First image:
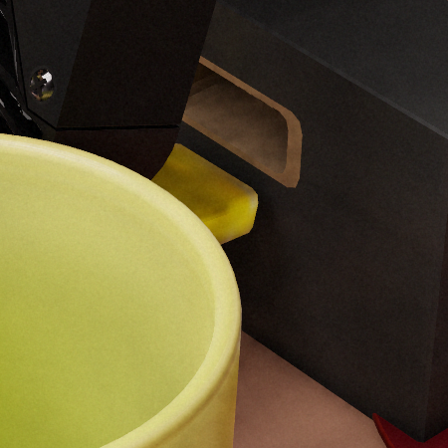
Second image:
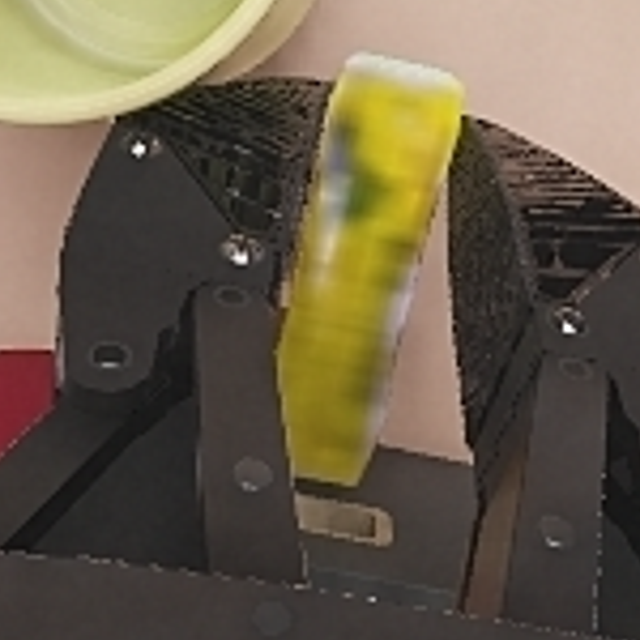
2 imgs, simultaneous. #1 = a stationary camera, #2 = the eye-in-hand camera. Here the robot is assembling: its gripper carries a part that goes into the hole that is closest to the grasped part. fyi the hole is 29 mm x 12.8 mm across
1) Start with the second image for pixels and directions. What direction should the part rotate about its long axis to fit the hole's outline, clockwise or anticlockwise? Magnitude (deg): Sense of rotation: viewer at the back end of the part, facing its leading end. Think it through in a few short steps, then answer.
Across its leading end, its midline runs from (260, 460) to (359, 477)
Matched to the hole, that would run from (260, 459) to (359, 478)
So it's rolled about 1° anticlockwise
Answer: 1° clockwise
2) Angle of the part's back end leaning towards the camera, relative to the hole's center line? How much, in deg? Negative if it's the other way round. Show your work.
If it were straight, the part would be seen about 66° from end-on
It's seen about 51° from end-on
Its back end leans 66 - 51 = 15° nearer to the camera, so its leading end points further from the camera
Answer: 15
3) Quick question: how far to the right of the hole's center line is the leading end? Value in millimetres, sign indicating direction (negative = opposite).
-1.7
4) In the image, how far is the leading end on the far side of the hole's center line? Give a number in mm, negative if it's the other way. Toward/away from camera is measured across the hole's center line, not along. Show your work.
The second image: leading end at (310, 469), hole at (308, 512)
The first image: leading end at (215, 186), hole at (229, 112)
Let g be the gap along the axis, d the offset away from the second image's camera, and s the offset to the right in the second image
s ≈ -1.7 mm
In the second image it looks 9.2 mm out along the axis: 0.9 g + 0.44 d = 9.2
In the first image it looks 10.7 mm across the axis (down is positive): 0.67 d - 0.74 s = 10.7
Solving: g = 3.3 mm, d = 14.1 mm
Answer: 14.1
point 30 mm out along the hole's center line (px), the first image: (100, 176)
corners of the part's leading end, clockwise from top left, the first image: (176, 138), (265, 192), (254, 236), (166, 181)
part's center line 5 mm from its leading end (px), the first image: (195, 191)
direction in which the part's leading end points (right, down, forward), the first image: [0.70, -0.18, 0.69]
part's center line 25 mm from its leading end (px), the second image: (331, 377)
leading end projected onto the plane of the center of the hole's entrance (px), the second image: (306, 482)
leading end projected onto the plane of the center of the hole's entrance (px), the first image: (229, 179)
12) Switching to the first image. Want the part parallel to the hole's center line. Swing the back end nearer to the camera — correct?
no
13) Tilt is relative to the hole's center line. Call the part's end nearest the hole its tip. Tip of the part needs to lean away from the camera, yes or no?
No
